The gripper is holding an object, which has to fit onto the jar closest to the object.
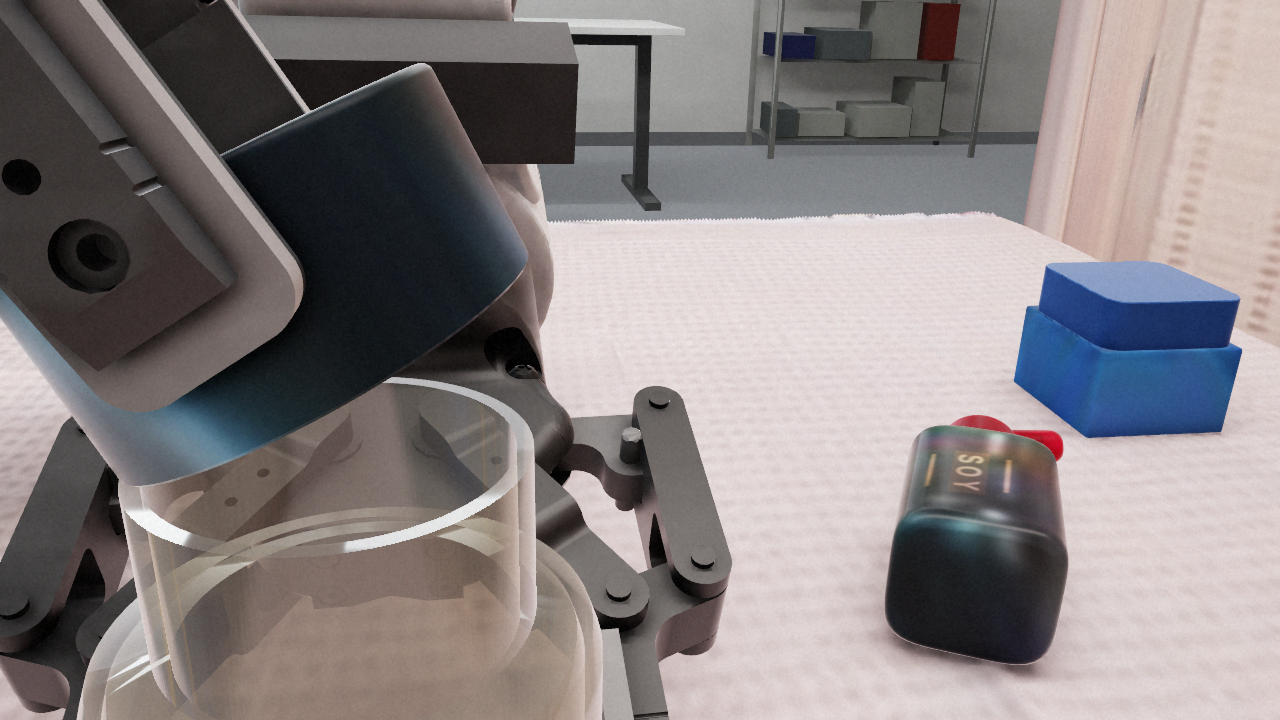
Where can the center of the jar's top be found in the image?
(337, 450)
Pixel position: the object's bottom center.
(332, 354)
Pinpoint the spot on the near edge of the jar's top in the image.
(346, 554)
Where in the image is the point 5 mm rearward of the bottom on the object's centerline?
(313, 322)
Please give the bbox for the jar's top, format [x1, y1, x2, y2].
[118, 376, 534, 558]
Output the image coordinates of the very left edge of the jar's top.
(117, 475)
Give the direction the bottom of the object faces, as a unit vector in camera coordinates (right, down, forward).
[0.42, 0.85, 0.33]
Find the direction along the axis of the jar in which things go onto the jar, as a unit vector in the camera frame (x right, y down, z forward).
[-0.02, 0.93, 0.36]
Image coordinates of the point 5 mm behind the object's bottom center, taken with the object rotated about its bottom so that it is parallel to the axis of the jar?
(329, 319)
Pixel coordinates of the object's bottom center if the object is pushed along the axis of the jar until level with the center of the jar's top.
(341, 451)
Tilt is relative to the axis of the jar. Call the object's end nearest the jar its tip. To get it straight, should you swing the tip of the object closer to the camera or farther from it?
farther
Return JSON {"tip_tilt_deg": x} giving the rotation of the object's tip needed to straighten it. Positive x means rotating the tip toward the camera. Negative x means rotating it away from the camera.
{"tip_tilt_deg": -8.8}
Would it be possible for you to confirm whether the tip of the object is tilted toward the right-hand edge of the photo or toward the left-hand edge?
It is tilted toward the right-hand edge.
